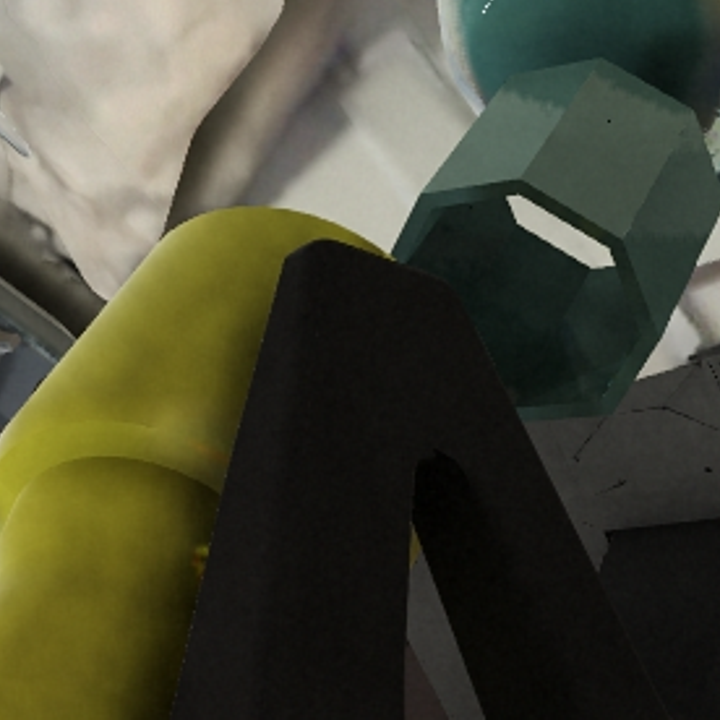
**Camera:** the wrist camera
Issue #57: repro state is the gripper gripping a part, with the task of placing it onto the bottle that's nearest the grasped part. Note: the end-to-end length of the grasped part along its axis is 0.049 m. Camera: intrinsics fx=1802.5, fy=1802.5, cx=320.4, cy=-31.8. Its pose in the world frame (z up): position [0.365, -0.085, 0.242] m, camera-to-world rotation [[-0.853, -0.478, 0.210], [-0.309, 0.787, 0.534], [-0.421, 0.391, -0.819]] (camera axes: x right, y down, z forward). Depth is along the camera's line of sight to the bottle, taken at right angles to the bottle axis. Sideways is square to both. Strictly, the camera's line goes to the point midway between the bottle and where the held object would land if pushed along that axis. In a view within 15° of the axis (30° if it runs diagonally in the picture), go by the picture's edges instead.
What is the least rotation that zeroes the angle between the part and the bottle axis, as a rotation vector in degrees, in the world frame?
[1, 2, 0]
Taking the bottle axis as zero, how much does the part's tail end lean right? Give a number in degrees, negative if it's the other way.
2
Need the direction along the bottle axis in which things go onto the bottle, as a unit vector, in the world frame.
[0.00, 0.00, -1.00]
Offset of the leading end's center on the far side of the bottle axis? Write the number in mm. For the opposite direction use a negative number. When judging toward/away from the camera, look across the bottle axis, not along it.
5.6
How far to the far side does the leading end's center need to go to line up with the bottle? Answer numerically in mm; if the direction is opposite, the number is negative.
-5.6
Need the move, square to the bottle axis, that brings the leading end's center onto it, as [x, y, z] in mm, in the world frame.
[-11.8, -4.4, 0.0]
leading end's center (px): [308, 356]
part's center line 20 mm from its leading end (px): [191, 529]
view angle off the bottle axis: 39 deg
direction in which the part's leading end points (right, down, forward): [0.40, -0.42, 0.82]
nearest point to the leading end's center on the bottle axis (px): [460, 398]
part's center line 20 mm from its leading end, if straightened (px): [184, 521]
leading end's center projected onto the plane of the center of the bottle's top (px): [374, 268]
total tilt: 2 deg
